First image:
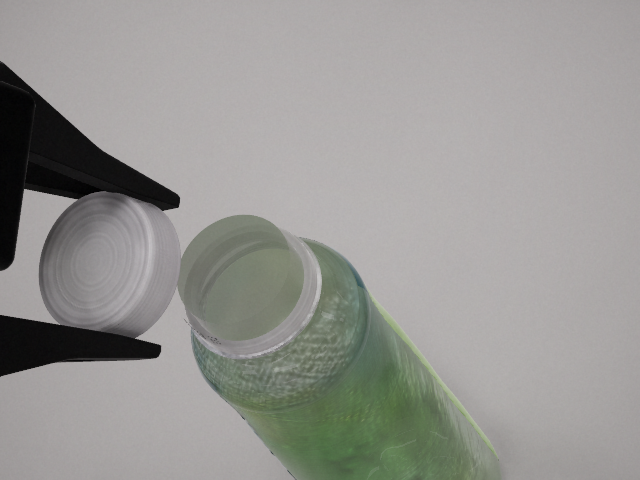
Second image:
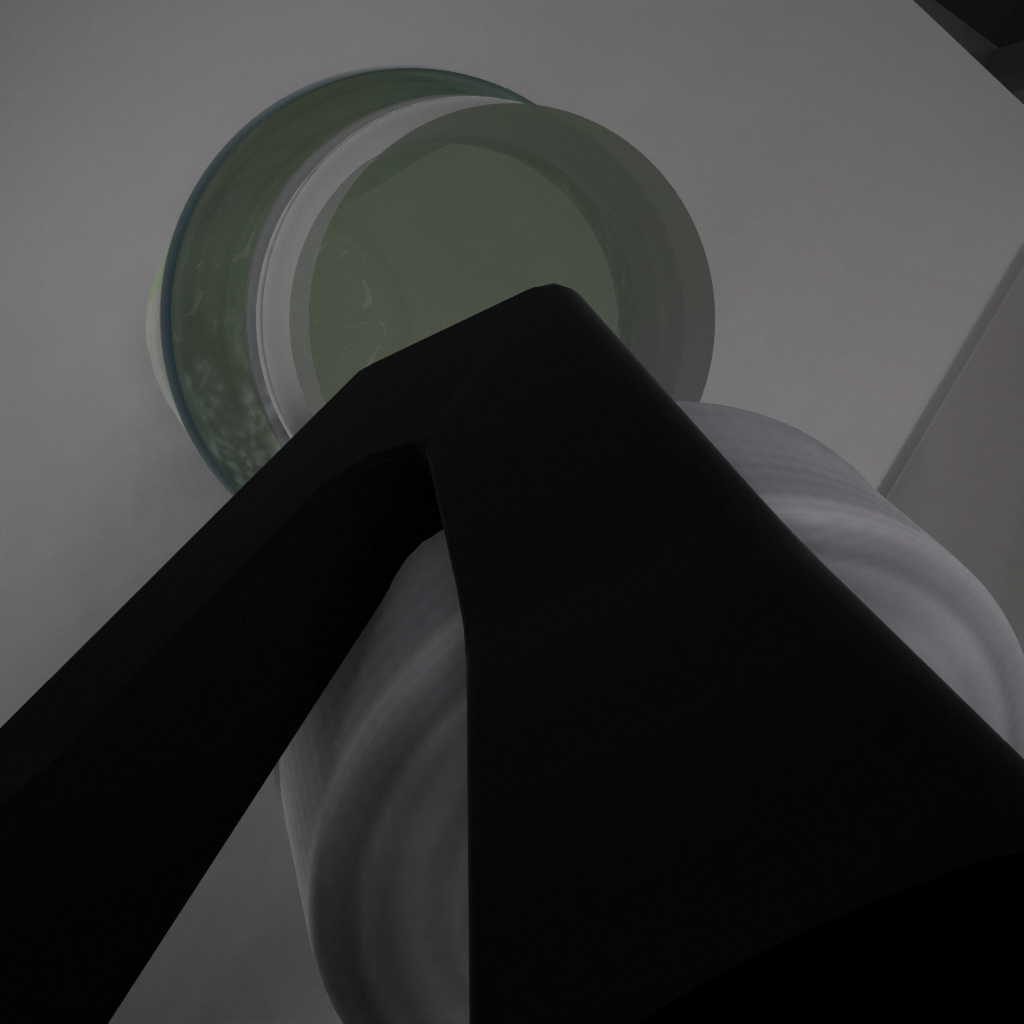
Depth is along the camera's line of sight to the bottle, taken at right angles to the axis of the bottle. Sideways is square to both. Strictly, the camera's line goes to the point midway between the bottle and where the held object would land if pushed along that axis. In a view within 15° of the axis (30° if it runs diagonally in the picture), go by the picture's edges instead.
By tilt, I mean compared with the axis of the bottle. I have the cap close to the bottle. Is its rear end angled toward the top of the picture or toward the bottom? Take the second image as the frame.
Bottom
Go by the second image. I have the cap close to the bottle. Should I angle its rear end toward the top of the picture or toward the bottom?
Top
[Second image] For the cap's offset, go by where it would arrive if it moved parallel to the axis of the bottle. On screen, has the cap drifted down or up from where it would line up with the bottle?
Down
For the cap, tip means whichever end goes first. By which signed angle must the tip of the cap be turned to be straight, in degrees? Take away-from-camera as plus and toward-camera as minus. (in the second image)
+6°
